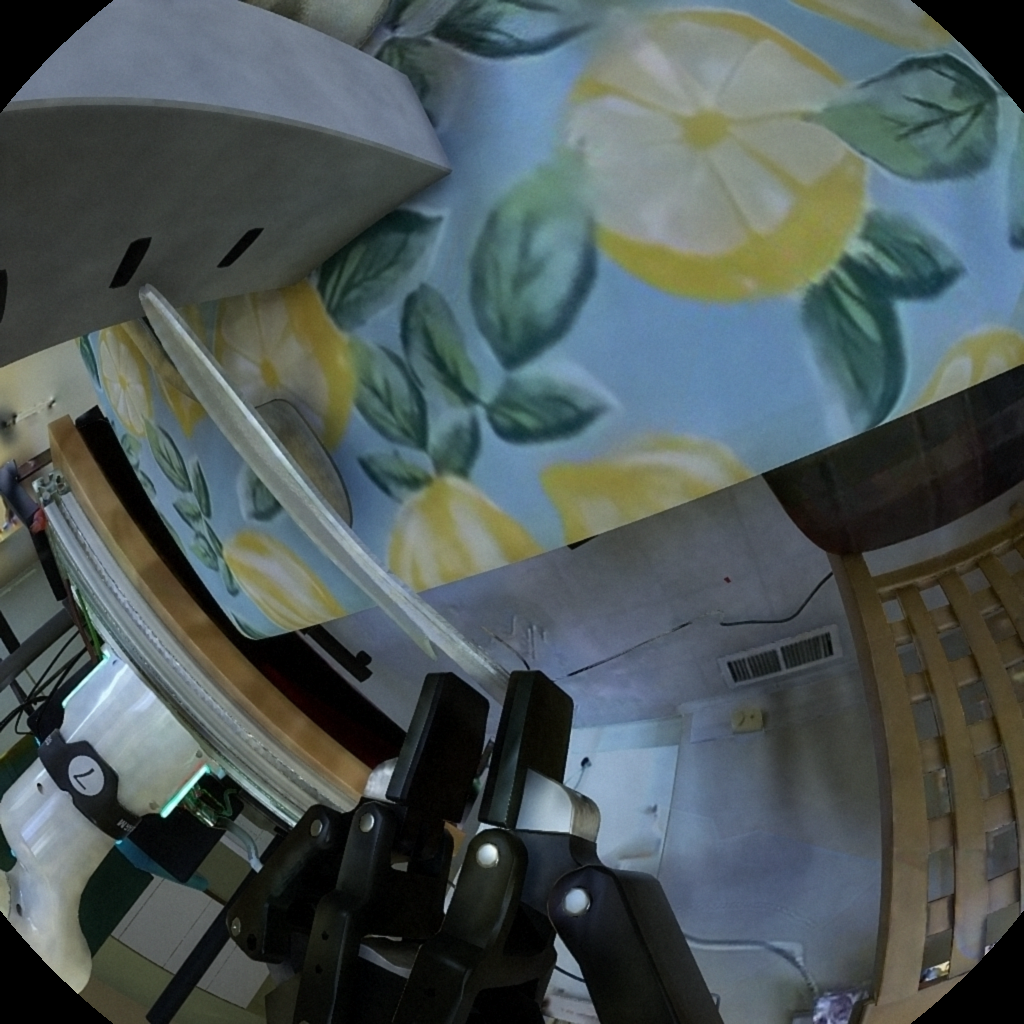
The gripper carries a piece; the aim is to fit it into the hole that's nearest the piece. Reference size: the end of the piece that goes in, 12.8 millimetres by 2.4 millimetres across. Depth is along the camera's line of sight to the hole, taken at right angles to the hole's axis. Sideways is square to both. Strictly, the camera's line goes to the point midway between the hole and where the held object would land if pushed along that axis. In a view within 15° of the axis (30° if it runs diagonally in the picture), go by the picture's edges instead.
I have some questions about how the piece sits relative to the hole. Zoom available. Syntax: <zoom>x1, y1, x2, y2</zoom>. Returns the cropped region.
<zoom>40, 140, 360, 460</zoom>
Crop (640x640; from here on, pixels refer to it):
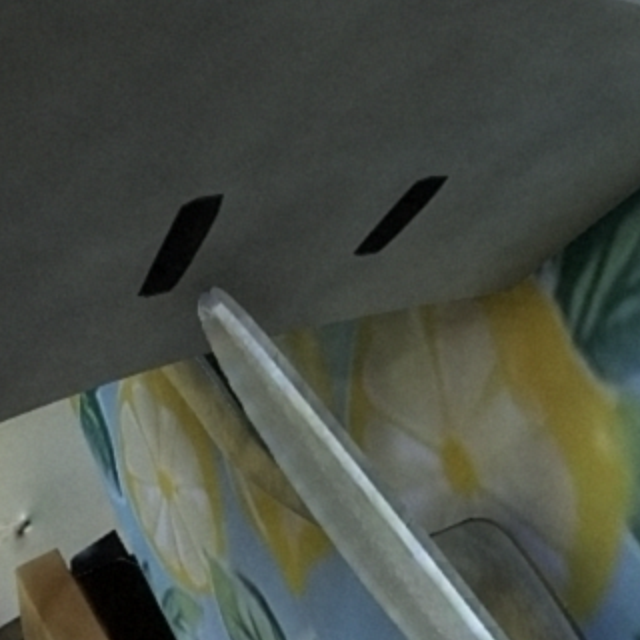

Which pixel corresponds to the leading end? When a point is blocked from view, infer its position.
(202, 295)

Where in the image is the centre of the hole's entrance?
(180, 248)

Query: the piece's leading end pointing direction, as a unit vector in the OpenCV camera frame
[-0.55, -0.72, -0.43]

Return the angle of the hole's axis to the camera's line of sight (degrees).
61°

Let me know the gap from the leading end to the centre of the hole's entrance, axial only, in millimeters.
3 mm

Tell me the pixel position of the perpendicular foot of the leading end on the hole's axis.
(186, 270)

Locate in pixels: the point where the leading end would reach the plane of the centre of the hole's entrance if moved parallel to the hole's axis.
(196, 274)

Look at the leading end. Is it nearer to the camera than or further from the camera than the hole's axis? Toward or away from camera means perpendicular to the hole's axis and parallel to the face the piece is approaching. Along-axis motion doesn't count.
further

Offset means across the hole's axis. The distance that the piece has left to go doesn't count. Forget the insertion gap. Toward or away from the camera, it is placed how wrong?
Too far away from the camera

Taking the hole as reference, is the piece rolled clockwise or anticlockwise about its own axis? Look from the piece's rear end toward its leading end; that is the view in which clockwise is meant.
anticlockwise

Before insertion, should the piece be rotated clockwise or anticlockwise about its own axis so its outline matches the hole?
clockwise
